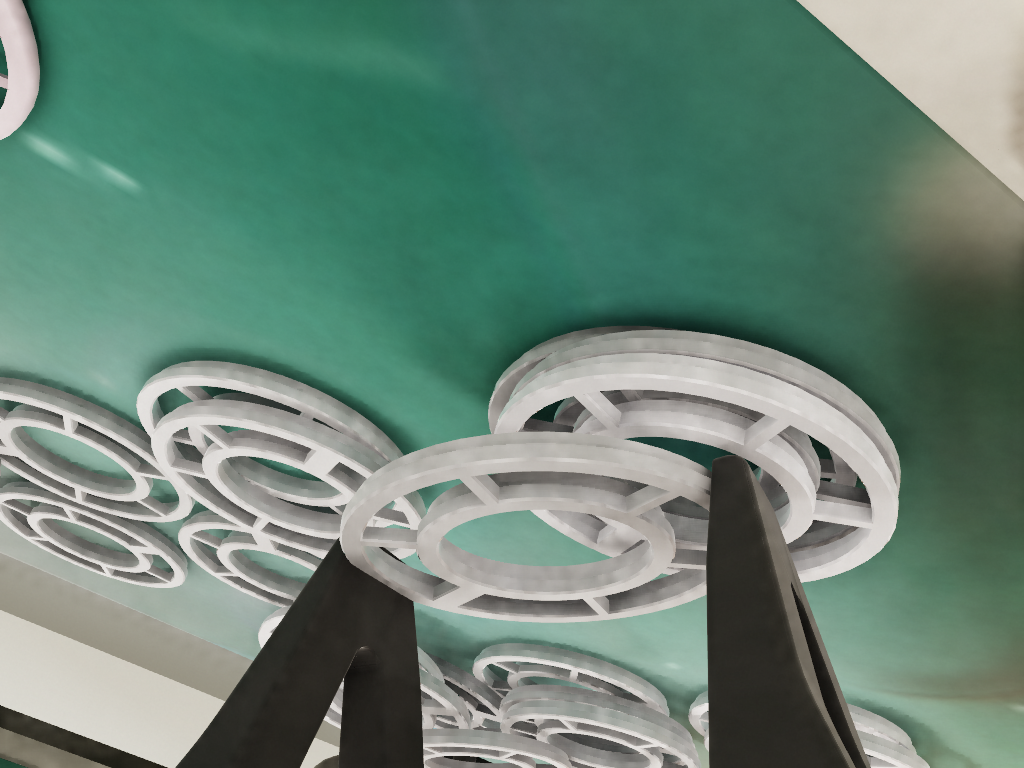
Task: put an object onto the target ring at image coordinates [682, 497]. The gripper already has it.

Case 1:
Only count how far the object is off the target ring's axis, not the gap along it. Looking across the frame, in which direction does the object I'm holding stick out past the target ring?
To the left.
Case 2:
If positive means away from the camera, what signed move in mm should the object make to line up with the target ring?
-1.8 mm
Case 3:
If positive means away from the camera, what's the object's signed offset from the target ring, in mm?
+1.8 mm
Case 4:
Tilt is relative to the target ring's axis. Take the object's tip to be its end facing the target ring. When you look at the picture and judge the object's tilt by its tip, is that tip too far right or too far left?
The tip is too far left.
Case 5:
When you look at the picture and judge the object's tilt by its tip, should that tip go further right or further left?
The tip should go further right.
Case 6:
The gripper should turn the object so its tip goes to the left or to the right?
So the tip goes to the right.
